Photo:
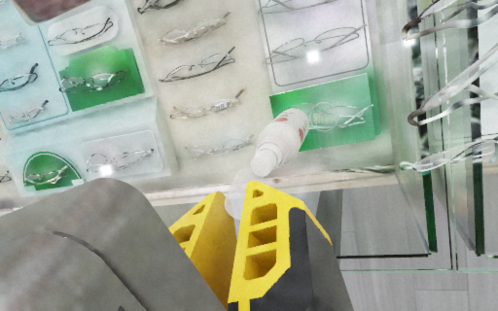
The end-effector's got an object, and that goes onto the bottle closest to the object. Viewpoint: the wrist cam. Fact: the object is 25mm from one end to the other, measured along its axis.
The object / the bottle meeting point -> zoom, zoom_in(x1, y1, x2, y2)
zoom_in(190, 140, 290, 240)
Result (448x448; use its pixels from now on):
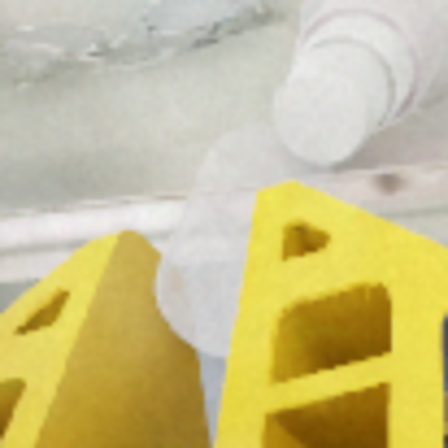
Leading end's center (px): [268, 184]
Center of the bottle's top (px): [318, 119]
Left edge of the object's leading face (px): [201, 180]
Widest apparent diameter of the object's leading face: 136 px
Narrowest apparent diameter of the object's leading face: 116 px
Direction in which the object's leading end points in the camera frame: [0.18, -0.42, 0.89]
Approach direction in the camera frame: [0.29, -0.30, 0.91]
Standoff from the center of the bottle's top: 8.0 mm
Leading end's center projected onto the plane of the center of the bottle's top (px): [286, 160]
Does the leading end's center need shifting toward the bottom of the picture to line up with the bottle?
No
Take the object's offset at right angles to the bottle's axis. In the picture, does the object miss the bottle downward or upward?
It misses downward in the picture.
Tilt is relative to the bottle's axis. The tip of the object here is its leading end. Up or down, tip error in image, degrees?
Up 7°
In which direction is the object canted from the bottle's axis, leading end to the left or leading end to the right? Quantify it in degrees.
6° left
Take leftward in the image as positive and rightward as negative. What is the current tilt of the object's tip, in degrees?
6°
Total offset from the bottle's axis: 7.2 mm
